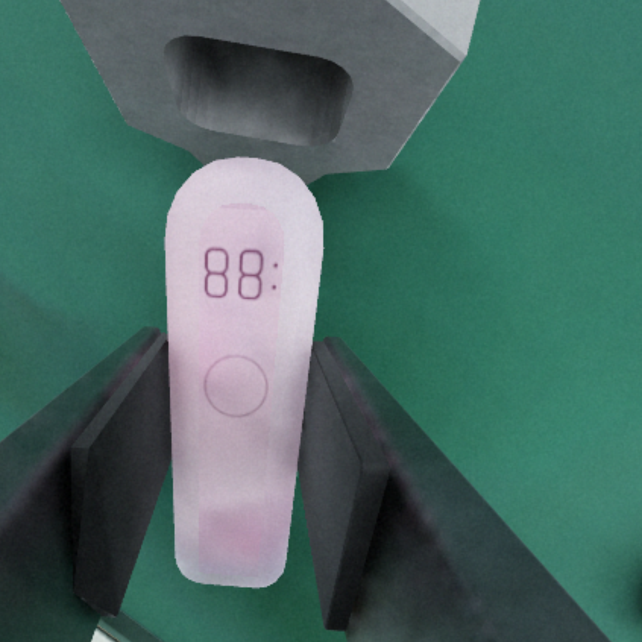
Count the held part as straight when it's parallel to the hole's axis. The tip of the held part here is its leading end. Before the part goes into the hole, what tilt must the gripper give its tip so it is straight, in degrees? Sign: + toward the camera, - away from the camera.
-13°
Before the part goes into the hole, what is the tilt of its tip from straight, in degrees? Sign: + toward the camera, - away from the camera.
+13°
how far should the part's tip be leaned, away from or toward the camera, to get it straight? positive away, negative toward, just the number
+13°
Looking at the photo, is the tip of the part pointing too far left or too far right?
It's pointing too far left.
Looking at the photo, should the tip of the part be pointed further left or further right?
It should be pointed further right.
